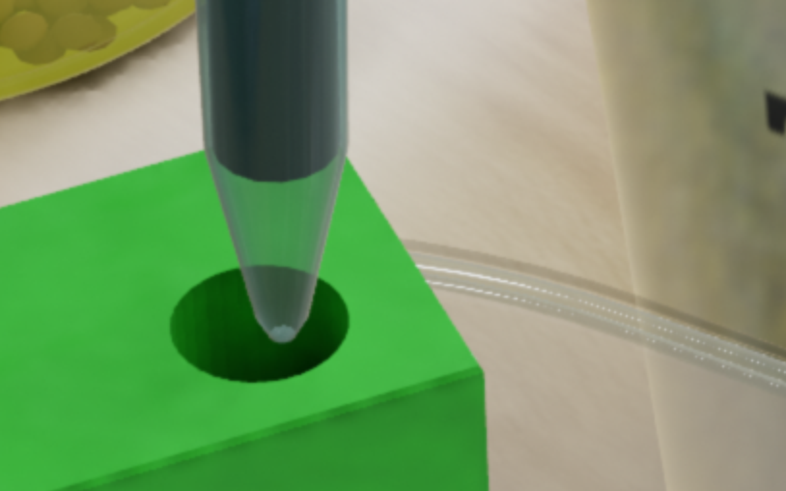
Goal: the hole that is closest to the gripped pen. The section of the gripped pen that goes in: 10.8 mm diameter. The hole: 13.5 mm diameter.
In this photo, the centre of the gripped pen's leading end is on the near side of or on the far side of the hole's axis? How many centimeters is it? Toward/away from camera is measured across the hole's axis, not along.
near side, 0.42 cm
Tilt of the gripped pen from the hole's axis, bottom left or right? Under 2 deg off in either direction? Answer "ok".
ok
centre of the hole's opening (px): [259, 323]
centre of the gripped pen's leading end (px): [282, 334]
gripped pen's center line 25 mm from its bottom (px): [273, 66]
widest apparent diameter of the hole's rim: 180 px
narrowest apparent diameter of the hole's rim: 116 px
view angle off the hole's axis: 49 deg
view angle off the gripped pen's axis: 50 deg
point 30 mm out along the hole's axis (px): [237, 8]
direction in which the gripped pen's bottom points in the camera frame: [0.05, 0.76, 0.64]
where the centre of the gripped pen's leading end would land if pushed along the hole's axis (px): [284, 358]
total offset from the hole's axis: 0.45 cm
